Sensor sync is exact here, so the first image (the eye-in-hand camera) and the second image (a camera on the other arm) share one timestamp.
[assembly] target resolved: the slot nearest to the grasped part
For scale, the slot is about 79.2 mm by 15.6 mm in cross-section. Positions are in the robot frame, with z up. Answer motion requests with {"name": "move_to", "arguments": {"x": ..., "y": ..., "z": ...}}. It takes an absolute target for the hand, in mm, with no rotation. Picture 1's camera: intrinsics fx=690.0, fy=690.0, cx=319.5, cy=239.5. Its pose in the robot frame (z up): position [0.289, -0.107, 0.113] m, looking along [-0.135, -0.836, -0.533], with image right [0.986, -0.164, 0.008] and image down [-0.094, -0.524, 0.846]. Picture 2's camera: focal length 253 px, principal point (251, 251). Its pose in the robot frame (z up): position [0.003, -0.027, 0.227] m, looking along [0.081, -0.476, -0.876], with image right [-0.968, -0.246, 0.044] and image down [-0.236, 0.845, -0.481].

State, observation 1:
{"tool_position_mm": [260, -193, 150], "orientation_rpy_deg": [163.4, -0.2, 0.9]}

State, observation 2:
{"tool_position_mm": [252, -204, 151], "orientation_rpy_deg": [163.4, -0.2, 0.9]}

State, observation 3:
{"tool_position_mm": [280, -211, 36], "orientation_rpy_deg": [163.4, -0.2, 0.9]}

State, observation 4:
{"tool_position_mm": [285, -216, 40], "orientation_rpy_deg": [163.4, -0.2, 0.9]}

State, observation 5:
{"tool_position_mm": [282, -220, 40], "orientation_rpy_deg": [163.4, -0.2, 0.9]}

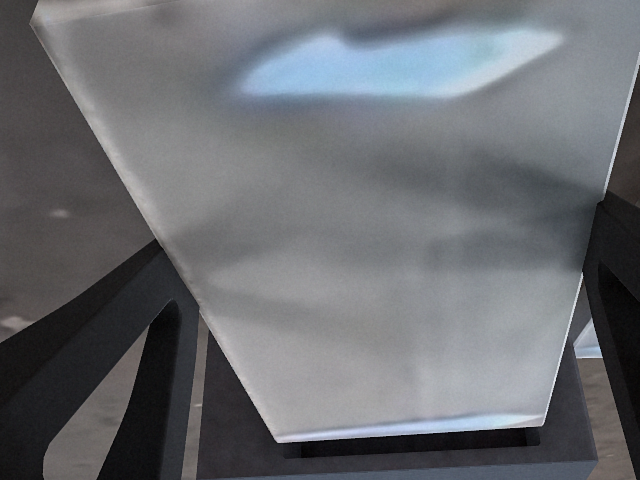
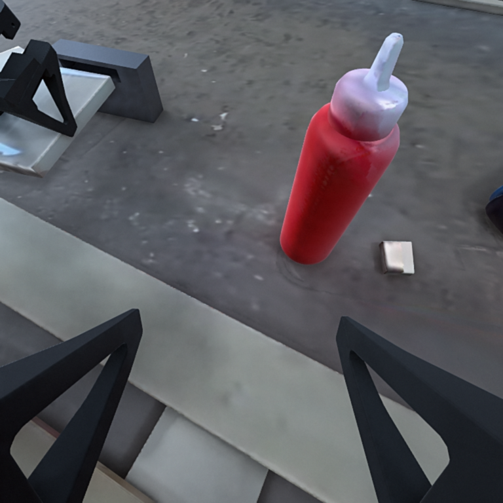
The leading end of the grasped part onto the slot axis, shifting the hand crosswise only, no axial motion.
{"name": "move_to", "arguments": {"x": 282, "y": -220, "z": 40}}

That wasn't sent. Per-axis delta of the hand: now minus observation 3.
[2, -9, 4]
